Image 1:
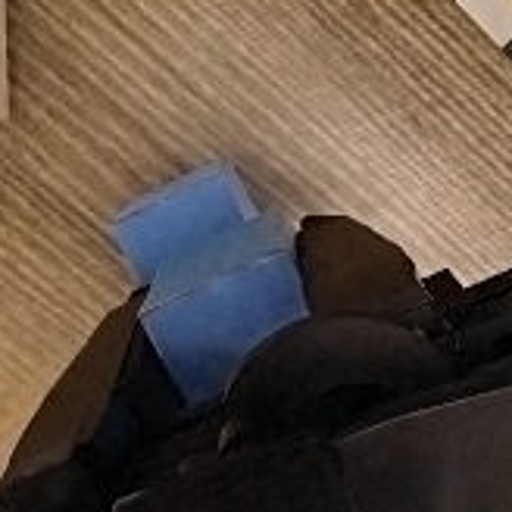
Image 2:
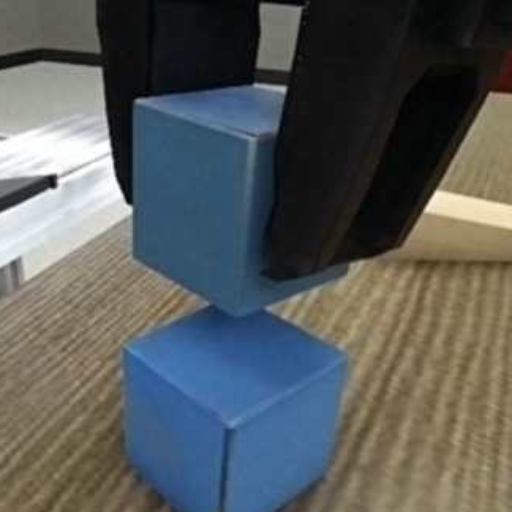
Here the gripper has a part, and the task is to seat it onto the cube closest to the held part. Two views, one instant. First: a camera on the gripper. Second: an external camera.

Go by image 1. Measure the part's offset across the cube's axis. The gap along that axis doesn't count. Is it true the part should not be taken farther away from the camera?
Yes

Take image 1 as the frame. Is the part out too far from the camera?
Yes

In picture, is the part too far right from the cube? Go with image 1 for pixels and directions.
Yes

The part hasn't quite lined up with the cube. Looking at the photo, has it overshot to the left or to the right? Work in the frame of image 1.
It has overshot to the right.
